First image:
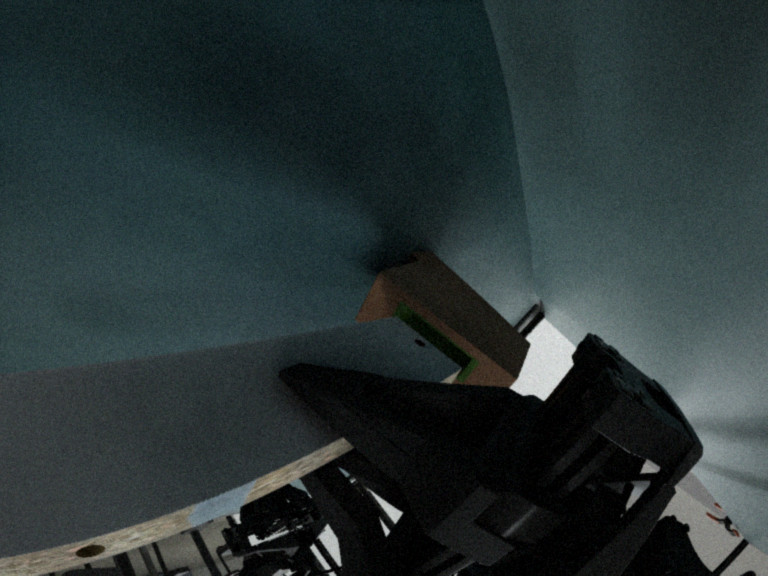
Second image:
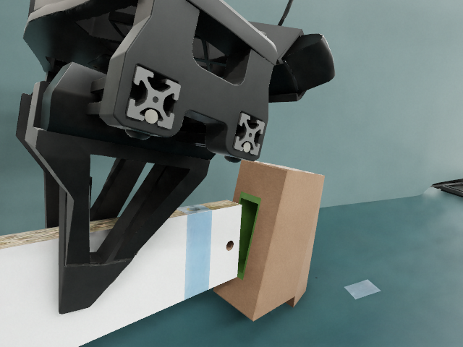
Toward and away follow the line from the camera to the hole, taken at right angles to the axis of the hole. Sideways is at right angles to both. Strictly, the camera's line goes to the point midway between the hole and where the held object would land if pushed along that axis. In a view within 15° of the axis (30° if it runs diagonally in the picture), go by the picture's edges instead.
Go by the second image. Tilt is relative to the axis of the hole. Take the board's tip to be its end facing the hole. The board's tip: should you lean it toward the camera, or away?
away
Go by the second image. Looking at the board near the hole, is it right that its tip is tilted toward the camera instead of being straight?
Yes
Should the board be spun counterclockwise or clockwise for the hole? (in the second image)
Clockwise
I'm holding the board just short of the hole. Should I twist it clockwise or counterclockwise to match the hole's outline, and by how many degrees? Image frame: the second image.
Clockwise, 4 degrees.
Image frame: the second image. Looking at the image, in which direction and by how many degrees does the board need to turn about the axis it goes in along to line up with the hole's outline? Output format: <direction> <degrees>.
clockwise 4
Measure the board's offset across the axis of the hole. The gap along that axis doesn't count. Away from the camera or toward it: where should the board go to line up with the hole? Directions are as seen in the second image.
Away from it
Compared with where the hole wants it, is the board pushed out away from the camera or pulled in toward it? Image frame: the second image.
Pulled in
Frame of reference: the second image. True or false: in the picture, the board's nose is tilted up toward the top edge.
True
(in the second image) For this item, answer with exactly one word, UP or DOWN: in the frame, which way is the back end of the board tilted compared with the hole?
DOWN
